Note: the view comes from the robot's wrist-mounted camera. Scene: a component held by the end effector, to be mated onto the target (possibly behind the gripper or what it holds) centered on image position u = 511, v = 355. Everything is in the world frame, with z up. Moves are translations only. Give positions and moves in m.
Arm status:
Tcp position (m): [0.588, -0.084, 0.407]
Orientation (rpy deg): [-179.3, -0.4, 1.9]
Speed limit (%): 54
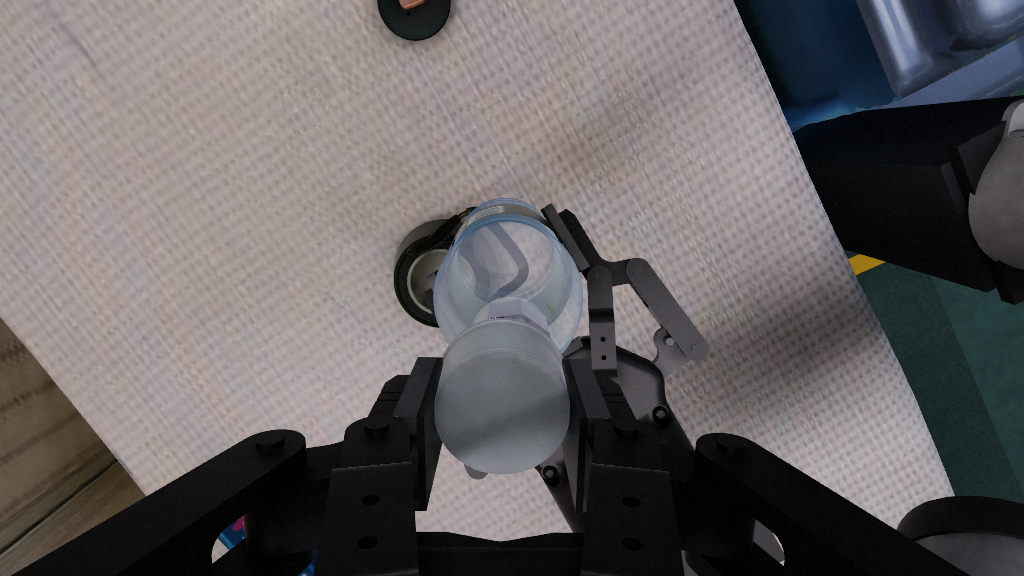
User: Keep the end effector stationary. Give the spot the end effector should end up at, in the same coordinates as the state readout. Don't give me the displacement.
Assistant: [0.588, -0.084, 0.407]
